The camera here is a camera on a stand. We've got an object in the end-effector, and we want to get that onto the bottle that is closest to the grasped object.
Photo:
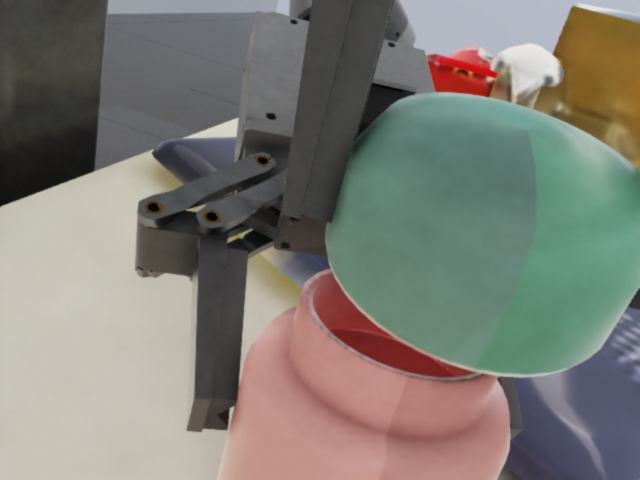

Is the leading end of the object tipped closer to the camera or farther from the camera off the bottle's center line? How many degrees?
farther, 12 degrees
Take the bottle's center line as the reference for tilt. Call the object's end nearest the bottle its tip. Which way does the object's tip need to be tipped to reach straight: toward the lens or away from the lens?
Toward the lens, by 12°.
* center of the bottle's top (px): (403, 317)
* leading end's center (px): (463, 269)
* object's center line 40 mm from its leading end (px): (525, 133)
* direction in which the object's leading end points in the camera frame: [-0.19, 0.77, 0.60]
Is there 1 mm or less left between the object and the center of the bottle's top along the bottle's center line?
no
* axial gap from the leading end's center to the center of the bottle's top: 18.3 mm
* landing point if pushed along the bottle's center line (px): (440, 327)
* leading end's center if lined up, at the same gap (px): (424, 259)
